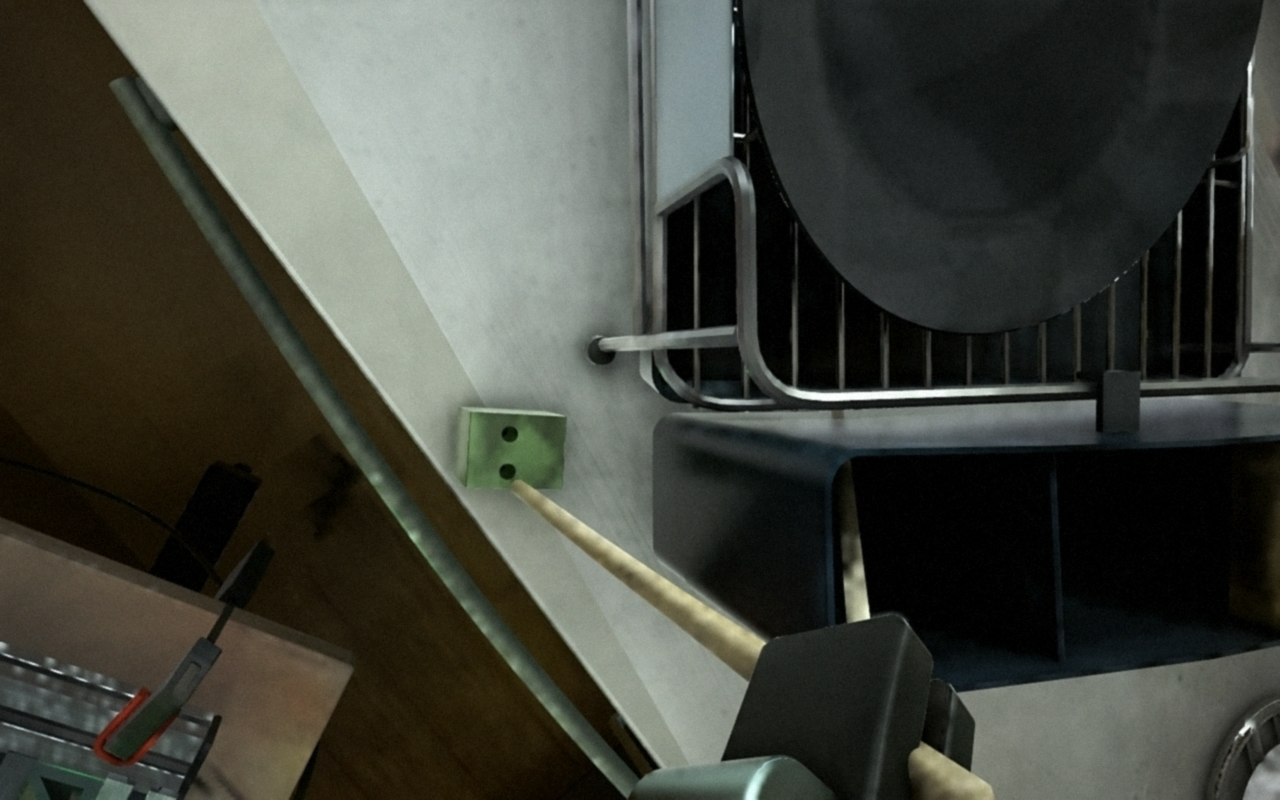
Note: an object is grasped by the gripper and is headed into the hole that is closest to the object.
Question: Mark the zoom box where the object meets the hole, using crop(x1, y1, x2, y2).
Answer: crop(470, 440, 570, 540)
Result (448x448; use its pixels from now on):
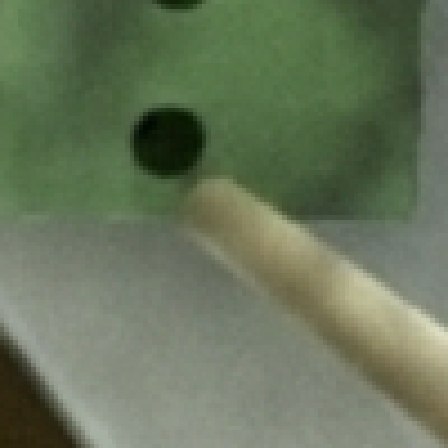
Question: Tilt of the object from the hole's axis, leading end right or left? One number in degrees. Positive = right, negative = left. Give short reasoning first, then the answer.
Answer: Leading end at (212, 209)
50 mm back along its center line: (341, 303)
If it were straight, that would be at (335, 306)
The difference has a component of 6.3 px right
At about 13.55 px/mm, that's 6.3 / 13.55 = 0.5 mm
Its tail end leans asin(0.5 / 50) = 1° that way, so its leading end points left
Answer: -1
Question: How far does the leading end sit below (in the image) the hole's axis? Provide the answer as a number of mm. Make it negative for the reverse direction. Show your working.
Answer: Leading end at (212, 209), hole at (168, 141)
Gap along the axis ≈ 16.8 mm
Pushed straight in, it lands at (178, 182)
Its miss has a component of 41.6 px down in the image
Scale that way ≈ 10.98 px/mm
Offset = 41.6 / 10.98 = 3.8 mm
Answer: +3.8
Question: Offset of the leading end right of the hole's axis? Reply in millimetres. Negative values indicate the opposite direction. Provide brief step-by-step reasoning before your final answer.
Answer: Leading end at (212, 209), hole at (168, 141)
Gap along the axis ≈ 16.8 mm
Pushed straight in, it lands at (178, 182)
Its miss has a component of 10.1 px right
Scale that way ≈ 11.04 px/mm
Offset = 10.1 / 11.04 = 0.9 mm
Answer: +0.9
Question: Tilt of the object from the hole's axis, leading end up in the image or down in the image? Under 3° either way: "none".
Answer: none
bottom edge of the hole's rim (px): (168, 178)
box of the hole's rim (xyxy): [131, 105, 204, 177]
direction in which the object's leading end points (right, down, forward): [-0.34, -0.03, 0.94]
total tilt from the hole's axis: 1°
